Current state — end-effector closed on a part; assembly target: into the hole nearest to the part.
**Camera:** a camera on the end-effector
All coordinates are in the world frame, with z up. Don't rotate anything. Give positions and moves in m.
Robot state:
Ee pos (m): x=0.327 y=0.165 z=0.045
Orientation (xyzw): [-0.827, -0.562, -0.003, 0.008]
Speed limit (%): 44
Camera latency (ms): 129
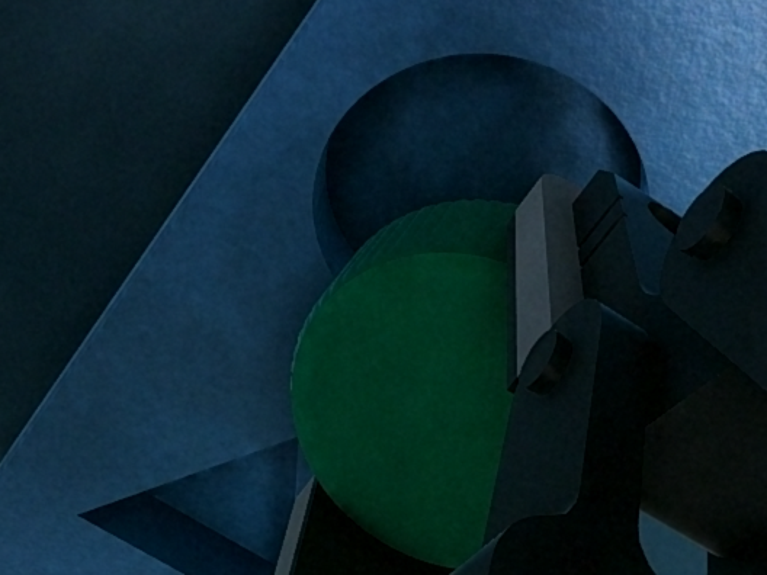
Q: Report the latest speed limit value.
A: 44%
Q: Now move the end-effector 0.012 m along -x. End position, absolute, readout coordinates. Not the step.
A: x=0.315 y=0.165 z=0.045
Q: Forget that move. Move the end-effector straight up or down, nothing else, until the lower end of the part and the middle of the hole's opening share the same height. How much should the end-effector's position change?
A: x=0.000 y=0.000 z=-0.006
